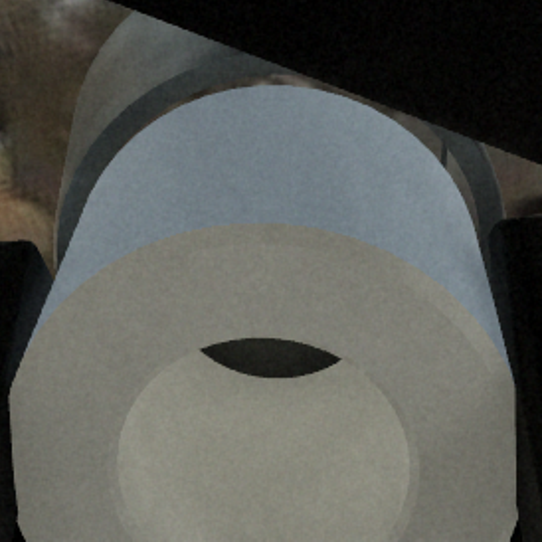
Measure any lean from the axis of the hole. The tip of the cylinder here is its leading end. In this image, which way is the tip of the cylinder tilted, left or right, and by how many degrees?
Right, 4 degrees
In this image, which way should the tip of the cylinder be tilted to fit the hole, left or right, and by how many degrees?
Left, 4 degrees
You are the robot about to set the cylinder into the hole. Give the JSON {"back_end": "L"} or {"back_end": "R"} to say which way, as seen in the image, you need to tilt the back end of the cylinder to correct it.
{"back_end": "R"}
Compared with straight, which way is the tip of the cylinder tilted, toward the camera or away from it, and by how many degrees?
Away from the camera, 7°
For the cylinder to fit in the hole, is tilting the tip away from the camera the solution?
No
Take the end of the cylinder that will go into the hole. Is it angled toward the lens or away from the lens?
Away from the lens
